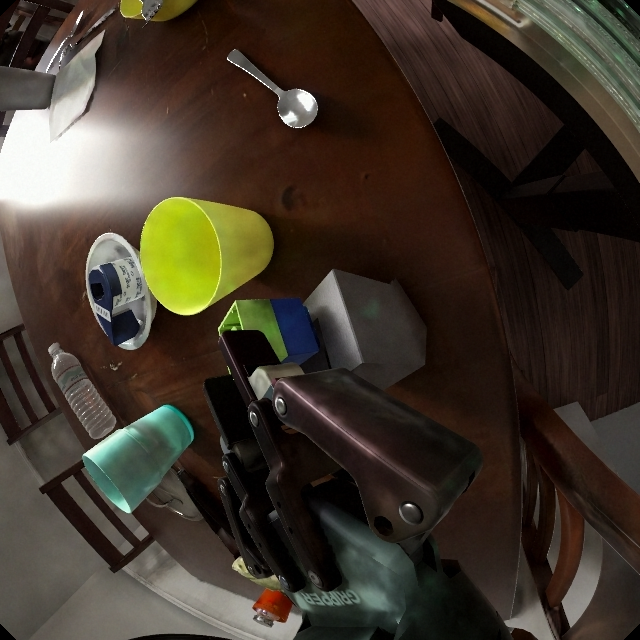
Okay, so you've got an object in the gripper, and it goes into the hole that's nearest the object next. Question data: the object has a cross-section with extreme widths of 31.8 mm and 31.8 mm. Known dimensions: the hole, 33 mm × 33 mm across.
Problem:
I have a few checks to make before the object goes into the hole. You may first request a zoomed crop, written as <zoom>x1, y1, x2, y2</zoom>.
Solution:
<zoom>200, 220, 380, 400</zoom>
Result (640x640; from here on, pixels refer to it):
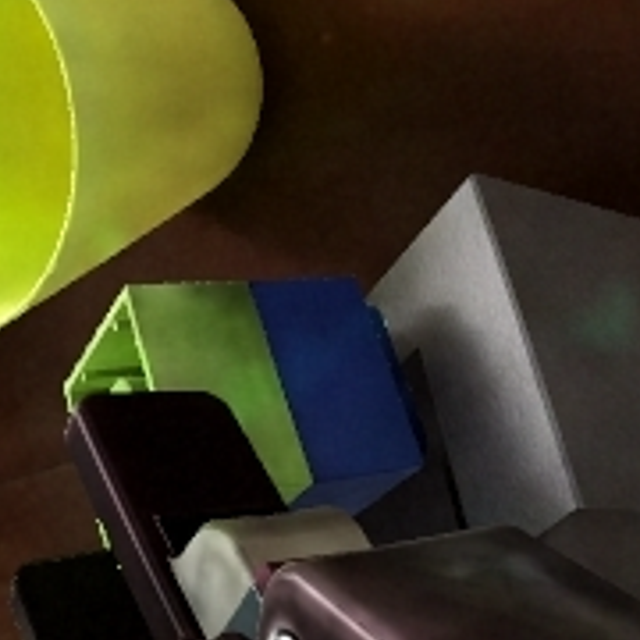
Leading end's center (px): [363, 409]
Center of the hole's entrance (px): [388, 485]
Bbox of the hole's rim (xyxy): [323, 345, 469, 616]
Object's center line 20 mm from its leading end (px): [256, 422]
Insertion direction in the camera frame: [0.82, 0.12, 0.56]
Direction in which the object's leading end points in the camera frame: [0.78, -0.07, 0.62]
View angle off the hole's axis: 57°
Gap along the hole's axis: 5 mm
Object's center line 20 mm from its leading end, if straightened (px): [252, 397]
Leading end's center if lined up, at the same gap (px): [363, 483]
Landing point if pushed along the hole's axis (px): [387, 411]

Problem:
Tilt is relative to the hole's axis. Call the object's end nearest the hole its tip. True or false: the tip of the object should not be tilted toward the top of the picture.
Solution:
True

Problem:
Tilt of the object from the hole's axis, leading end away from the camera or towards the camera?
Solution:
Away

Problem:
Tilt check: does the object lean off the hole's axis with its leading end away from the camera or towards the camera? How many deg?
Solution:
Away, 4°

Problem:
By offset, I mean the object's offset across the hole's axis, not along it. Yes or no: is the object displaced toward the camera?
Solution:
No

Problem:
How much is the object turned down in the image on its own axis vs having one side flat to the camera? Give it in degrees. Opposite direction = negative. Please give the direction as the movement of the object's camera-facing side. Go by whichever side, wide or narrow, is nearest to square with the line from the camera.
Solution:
-21

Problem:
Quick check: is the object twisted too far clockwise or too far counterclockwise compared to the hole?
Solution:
clockwise

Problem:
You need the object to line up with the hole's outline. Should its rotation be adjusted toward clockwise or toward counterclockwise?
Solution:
It should be adjusted toward counterclockwise.

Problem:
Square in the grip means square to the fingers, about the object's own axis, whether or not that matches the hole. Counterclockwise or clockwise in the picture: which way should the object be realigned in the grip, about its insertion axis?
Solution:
counterclockwise
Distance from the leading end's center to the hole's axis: 12 mm
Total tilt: 12°
